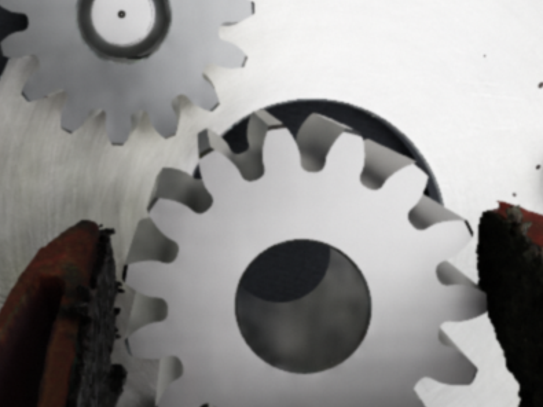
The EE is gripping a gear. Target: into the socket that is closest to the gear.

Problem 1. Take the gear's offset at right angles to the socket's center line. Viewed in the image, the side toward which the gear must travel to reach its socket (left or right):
Right
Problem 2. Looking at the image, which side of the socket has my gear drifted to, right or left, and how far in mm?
Left, 10.3 mm
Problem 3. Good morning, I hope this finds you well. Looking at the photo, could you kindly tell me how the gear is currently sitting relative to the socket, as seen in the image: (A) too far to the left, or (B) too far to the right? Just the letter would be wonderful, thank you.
A
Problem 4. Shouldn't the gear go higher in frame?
No
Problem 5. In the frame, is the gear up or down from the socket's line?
It's up from the line in the frame.
